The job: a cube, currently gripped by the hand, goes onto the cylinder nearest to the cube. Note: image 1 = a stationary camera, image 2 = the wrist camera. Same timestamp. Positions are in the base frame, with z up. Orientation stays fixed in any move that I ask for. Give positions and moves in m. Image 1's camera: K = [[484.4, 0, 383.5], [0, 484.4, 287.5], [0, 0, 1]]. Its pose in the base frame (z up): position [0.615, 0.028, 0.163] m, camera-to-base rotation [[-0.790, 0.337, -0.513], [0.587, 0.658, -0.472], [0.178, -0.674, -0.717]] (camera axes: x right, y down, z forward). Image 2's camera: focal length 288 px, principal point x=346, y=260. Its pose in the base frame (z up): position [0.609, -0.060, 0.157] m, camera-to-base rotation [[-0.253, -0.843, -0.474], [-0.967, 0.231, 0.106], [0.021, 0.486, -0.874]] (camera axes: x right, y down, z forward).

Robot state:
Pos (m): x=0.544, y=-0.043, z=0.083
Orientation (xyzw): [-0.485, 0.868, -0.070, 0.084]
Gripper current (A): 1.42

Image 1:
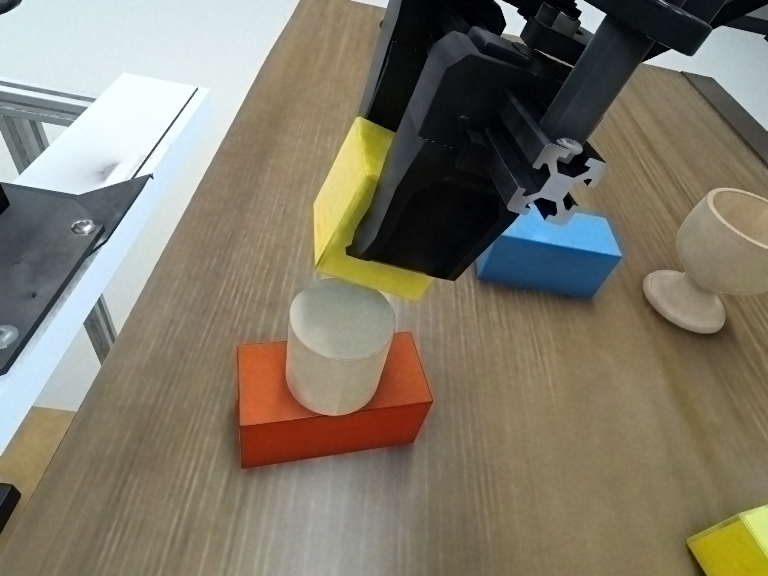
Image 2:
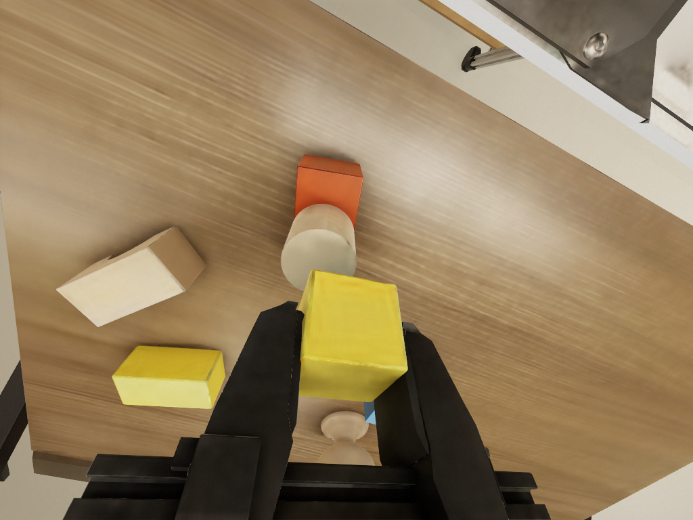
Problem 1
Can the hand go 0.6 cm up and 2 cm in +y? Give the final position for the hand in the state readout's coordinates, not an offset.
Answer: x=0.544, y=-0.023, z=0.089
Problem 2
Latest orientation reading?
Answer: [-0.485, 0.868, -0.070, 0.084]
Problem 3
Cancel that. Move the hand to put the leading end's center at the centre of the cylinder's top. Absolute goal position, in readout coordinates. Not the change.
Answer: x=0.553, y=-0.036, z=0.069
